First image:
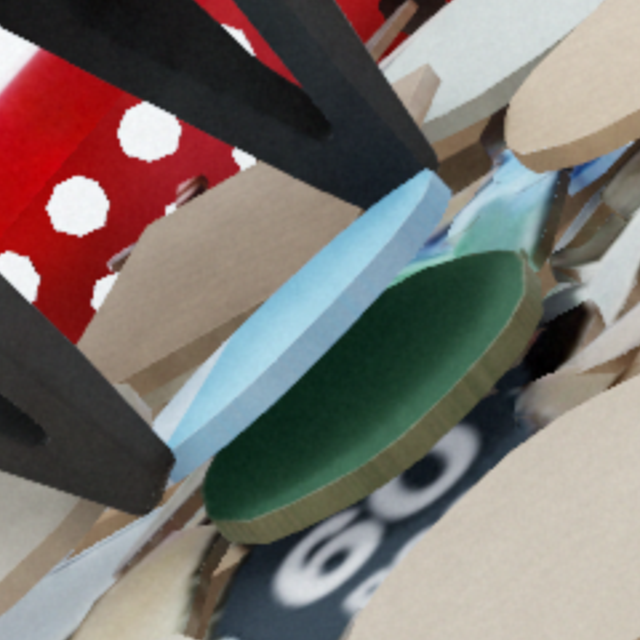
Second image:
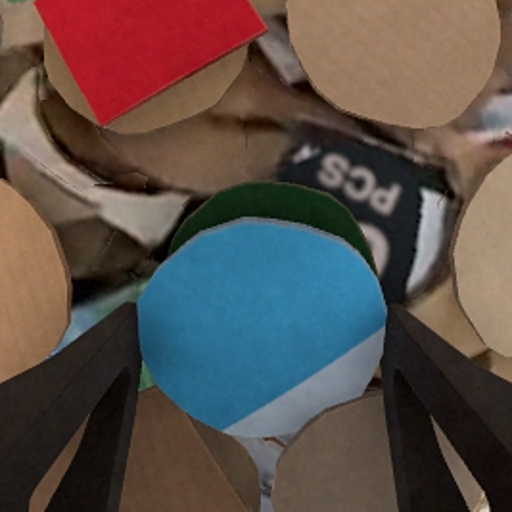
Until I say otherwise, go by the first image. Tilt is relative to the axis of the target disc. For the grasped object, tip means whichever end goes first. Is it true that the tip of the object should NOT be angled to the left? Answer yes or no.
no

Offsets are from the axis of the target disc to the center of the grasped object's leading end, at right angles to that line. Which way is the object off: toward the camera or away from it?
Away from the camera, 9.1 mm.

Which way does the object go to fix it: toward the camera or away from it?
Toward the camera, 9.1 mm.

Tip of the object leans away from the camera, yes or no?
No

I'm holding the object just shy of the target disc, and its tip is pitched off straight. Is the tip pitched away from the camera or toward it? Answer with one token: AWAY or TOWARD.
TOWARD

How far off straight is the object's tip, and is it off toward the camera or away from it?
10°, toward the camera

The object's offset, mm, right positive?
-2.8 mm

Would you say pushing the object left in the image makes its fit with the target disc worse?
Yes
